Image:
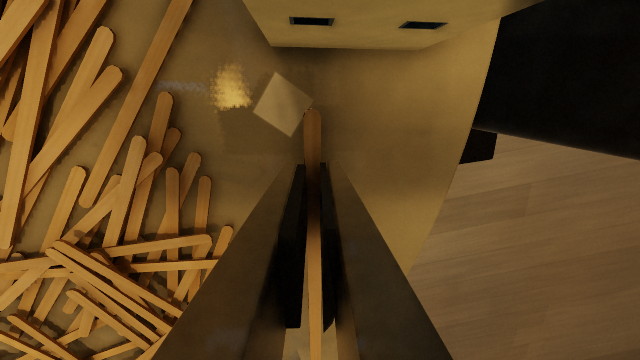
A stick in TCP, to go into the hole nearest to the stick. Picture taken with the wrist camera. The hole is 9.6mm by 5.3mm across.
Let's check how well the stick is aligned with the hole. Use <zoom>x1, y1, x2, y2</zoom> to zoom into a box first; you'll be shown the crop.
<zoom>200, 10, 430, 240</zoom>
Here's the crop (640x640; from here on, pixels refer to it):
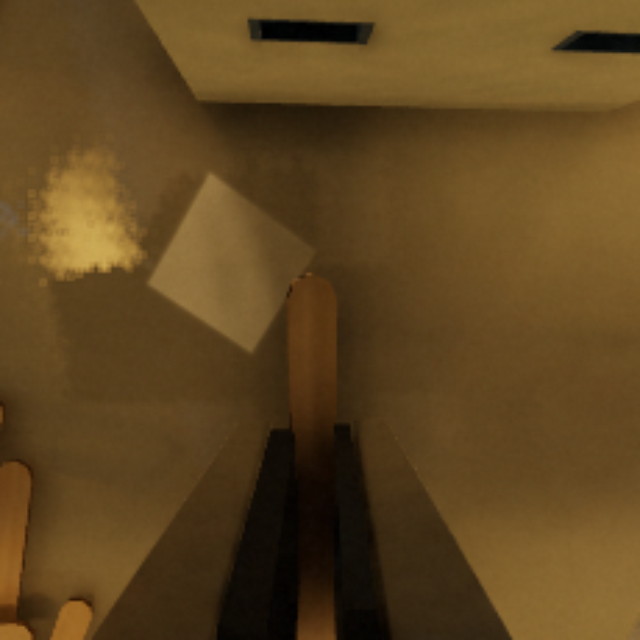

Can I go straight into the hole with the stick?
Not yet. Turn the stick 9° anticlockwise, as seen from its tail end. Then guide it straight in.

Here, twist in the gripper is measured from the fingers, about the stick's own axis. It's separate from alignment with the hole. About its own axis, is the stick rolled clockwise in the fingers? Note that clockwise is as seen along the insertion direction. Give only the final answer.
yes

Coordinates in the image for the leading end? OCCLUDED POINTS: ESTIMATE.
(310, 272)

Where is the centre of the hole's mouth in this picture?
(310, 32)

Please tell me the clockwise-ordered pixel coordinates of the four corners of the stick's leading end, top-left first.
(289, 272), (329, 272), (332, 273), (291, 273)

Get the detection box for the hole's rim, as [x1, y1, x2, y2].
[259, 20, 363, 42]

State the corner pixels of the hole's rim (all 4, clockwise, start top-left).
(259, 20), (363, 24), (357, 42), (261, 38)

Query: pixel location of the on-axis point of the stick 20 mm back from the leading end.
(313, 444)

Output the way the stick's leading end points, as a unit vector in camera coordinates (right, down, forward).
[0.00, -0.93, -0.38]

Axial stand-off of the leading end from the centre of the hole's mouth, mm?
21.9 mm

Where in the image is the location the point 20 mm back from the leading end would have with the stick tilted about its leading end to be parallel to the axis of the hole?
(311, 445)

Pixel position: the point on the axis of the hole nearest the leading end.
(311, 273)

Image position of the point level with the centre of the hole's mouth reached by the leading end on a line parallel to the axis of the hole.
(309, 33)

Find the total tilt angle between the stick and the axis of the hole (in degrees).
1°
